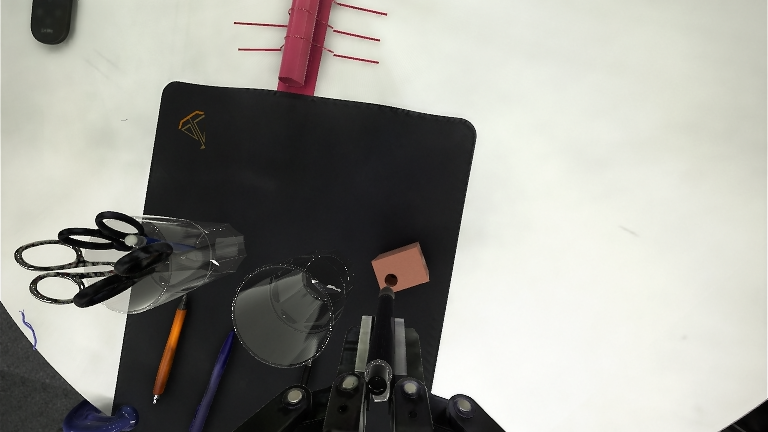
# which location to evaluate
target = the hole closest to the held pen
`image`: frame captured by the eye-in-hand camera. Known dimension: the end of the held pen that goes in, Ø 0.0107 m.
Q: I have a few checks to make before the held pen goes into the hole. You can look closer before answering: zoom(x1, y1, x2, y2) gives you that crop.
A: zoom(330, 230, 430, 330)
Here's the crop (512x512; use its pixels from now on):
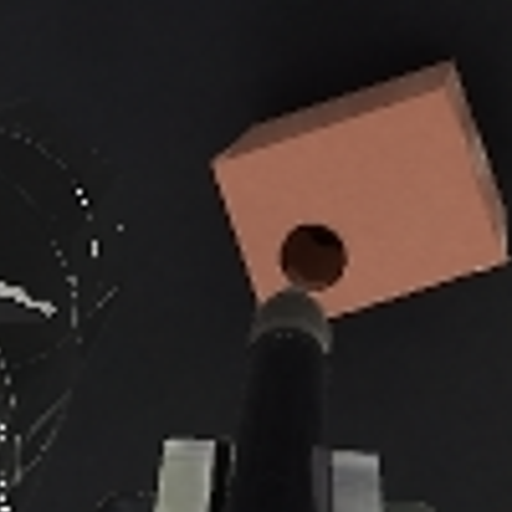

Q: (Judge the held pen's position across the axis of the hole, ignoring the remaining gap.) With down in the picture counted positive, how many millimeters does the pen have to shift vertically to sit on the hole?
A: 4.1 mm

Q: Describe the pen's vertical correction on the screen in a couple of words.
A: Move it down

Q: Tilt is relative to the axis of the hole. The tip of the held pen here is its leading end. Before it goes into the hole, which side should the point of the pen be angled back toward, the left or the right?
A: It should be angled back toward the right.

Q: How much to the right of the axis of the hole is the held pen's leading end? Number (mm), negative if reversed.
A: 2.3

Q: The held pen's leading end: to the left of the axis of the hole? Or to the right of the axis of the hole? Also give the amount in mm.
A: Right, 2.3 mm

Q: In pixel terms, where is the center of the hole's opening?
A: (312, 257)

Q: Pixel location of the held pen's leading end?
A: (294, 294)

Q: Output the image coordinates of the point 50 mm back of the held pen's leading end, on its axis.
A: (283, 400)

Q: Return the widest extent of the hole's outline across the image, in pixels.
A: 69 px

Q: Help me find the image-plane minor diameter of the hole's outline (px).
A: 66 px

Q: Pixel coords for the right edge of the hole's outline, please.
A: (346, 258)

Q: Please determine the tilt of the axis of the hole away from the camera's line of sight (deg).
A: 13°

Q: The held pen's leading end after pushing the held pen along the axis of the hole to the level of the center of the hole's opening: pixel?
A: (325, 234)

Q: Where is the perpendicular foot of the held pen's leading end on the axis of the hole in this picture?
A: (279, 322)
